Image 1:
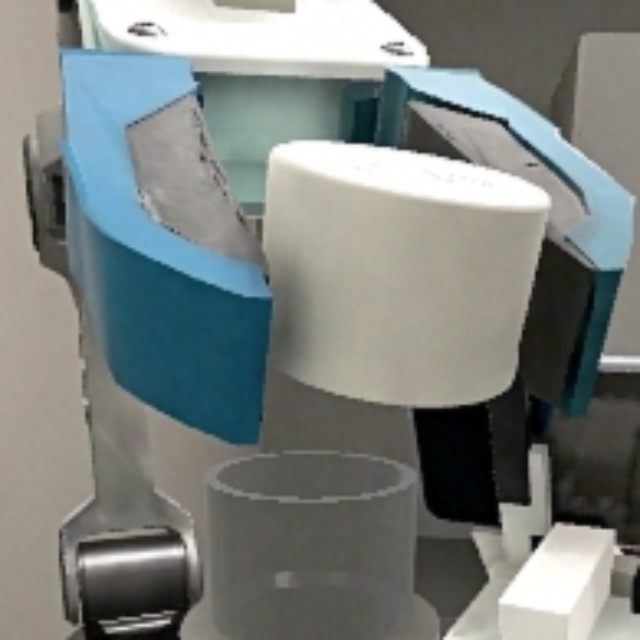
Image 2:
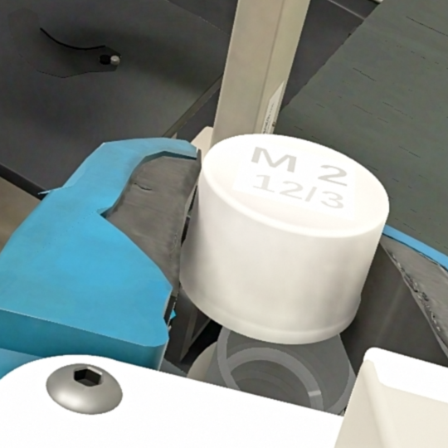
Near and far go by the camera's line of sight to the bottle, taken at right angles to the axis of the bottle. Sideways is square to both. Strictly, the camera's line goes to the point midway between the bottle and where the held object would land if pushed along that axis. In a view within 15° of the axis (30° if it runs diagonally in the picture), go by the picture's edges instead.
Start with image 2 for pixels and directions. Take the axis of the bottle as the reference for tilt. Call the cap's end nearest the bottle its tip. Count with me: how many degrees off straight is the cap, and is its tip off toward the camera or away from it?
16.6 degrees, toward the camera.

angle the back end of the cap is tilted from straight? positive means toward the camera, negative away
-16.6°

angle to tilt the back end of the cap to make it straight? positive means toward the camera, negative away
+16.6°

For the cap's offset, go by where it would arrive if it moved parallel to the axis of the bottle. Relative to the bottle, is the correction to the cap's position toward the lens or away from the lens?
Toward the lens

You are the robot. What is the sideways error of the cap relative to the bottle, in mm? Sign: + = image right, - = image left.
-11.4 mm

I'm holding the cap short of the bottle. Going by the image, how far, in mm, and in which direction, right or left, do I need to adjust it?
11.4 mm, right

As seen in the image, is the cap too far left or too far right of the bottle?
Too far left
